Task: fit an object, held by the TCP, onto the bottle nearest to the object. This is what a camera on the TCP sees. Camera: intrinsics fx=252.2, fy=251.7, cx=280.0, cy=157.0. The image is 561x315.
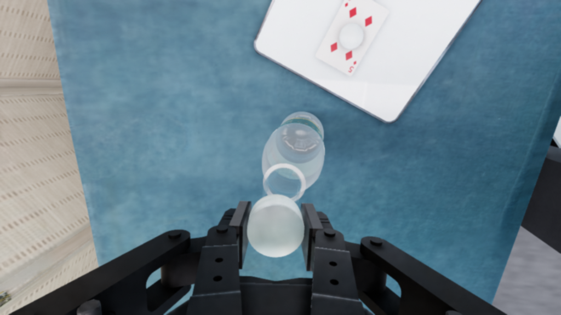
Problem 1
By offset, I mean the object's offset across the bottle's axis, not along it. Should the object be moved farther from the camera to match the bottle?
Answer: No
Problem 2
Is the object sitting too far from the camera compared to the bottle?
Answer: Yes
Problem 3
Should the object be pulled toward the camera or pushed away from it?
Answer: pulled
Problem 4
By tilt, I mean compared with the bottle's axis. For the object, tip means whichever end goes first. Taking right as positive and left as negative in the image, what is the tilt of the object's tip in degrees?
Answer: -8°
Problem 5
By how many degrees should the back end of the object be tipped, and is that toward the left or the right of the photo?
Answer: 8°, toward the left.
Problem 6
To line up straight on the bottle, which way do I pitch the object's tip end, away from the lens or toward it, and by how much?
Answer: Toward the lens, 6°
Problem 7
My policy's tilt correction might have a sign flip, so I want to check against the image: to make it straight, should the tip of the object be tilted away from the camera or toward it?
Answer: The tip should be tilted toward the camera.
